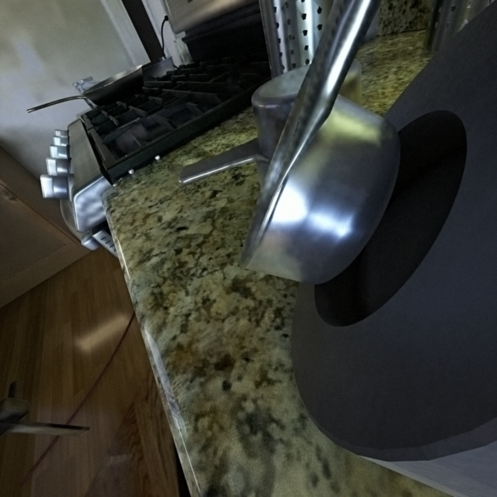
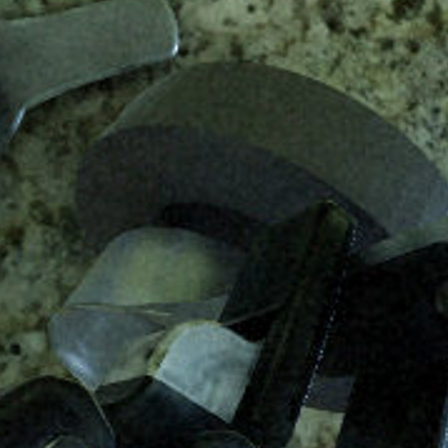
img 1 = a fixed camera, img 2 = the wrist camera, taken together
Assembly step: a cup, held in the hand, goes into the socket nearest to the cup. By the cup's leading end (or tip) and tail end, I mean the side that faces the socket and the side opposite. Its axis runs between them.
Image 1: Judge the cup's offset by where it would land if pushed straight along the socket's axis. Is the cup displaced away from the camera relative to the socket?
Yes

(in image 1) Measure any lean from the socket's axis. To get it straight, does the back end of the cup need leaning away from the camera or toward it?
Away from the camera

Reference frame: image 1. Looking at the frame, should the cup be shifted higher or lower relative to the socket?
Lower

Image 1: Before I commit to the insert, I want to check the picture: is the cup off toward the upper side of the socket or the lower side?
It's off toward the upper side in the picture.
